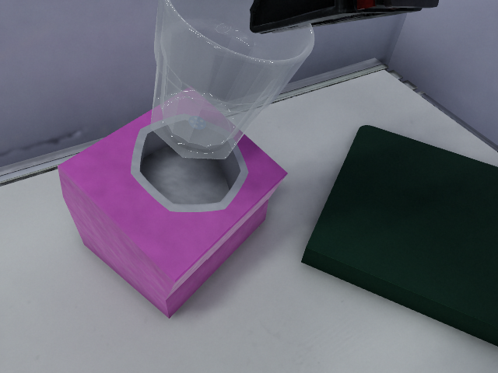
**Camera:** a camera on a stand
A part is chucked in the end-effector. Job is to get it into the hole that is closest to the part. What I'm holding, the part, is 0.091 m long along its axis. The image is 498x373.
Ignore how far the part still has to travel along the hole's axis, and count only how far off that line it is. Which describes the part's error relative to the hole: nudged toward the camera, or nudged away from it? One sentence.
It's nudged away from the camera.
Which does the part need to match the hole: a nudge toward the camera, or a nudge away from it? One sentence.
It needs a nudge toward the camera.
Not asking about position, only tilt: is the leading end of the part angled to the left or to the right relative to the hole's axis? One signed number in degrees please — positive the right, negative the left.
-2
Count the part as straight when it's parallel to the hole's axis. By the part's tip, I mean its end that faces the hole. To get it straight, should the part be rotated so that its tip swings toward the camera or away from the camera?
Away from the camera
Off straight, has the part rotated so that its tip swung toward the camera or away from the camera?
Toward the camera
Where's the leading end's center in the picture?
[196, 124]
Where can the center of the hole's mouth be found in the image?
[191, 161]
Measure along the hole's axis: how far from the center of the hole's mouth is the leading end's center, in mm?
30 mm
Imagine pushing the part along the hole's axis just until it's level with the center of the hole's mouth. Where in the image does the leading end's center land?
[189, 148]
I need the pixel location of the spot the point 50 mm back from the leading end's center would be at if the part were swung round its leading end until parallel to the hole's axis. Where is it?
[213, 71]
